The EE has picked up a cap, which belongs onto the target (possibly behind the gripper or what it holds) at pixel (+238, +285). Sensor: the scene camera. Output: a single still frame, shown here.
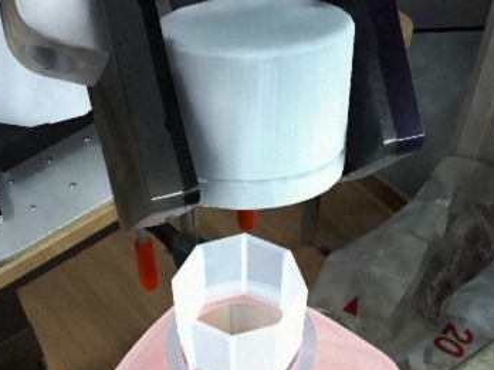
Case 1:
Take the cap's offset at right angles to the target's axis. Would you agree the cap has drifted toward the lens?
No
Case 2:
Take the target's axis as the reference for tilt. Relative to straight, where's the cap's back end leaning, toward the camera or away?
It's leaning away from the camera.
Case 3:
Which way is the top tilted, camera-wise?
Away from the camera.
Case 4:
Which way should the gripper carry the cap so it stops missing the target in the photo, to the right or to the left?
It should carry it to the left.
